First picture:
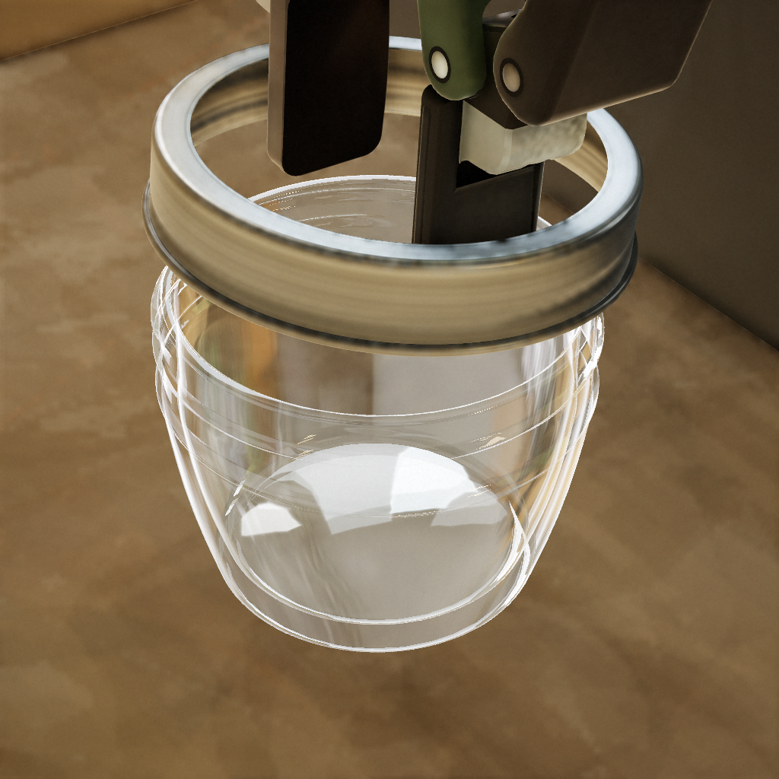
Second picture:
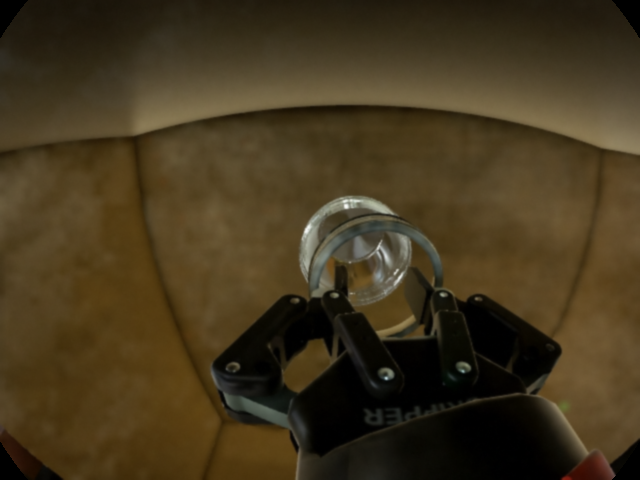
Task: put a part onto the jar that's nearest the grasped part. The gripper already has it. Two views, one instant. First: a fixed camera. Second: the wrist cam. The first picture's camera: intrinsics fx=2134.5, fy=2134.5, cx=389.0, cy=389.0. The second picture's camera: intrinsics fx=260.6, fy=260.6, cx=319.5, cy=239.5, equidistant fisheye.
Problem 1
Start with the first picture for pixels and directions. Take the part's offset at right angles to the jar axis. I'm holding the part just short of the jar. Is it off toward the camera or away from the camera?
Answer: It's off toward the camera.

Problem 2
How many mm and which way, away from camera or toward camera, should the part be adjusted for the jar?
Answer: 11 mm away from the camera.

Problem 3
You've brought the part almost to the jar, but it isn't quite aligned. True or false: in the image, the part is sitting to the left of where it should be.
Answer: False

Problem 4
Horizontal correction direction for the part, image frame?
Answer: left

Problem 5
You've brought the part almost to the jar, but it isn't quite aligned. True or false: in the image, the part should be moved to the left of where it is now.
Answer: True

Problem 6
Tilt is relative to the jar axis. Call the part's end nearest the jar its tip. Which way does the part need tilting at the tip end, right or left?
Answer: Right

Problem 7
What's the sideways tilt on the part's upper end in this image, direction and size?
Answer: Right, 5°

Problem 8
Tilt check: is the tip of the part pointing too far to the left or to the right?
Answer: left

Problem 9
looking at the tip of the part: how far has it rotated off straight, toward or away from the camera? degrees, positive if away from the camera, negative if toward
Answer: -3°
